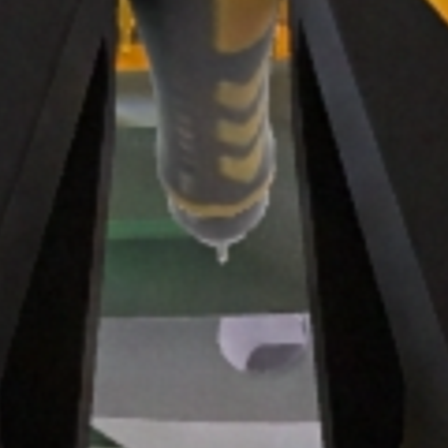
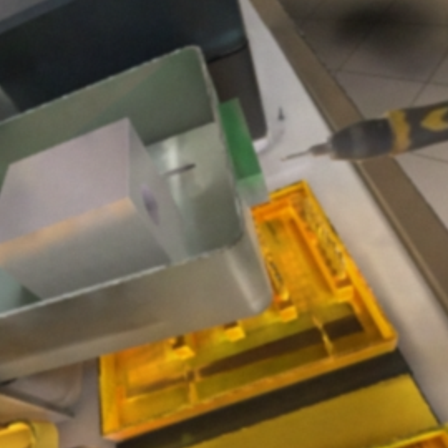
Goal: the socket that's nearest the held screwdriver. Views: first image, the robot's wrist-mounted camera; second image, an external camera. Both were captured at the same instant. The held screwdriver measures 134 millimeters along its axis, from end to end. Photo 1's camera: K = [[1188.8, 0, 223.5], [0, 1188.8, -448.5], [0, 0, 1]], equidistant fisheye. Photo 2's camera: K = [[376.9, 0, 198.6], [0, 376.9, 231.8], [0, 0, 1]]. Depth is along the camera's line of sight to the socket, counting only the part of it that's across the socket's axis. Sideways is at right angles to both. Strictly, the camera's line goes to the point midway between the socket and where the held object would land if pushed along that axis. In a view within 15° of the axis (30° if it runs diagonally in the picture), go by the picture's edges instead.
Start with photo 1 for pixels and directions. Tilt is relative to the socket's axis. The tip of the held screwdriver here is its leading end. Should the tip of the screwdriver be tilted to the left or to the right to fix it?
The tip should be tilted to the right.
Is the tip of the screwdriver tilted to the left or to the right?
The tip is tilted to the left.
